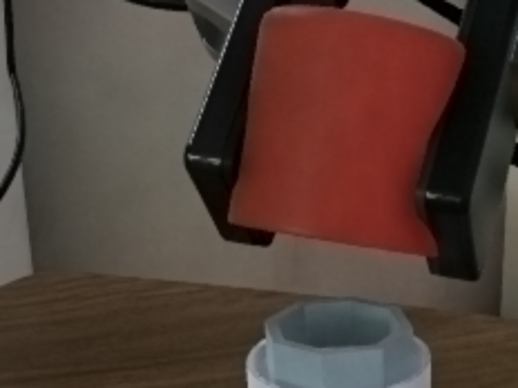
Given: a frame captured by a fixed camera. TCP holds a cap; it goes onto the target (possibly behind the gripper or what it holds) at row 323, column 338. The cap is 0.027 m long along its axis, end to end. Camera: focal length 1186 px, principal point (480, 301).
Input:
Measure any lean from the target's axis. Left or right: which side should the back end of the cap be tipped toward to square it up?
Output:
Left

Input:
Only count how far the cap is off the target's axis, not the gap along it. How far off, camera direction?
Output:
2.4 mm too far from the camera.

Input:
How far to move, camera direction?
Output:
2.4 mm toward the camera.

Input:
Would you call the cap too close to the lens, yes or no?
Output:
No

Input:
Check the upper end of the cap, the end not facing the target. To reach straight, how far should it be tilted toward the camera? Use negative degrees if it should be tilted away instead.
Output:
18°

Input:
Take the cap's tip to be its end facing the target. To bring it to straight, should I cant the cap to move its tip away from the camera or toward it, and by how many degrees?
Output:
Tip away from the camera, 18°
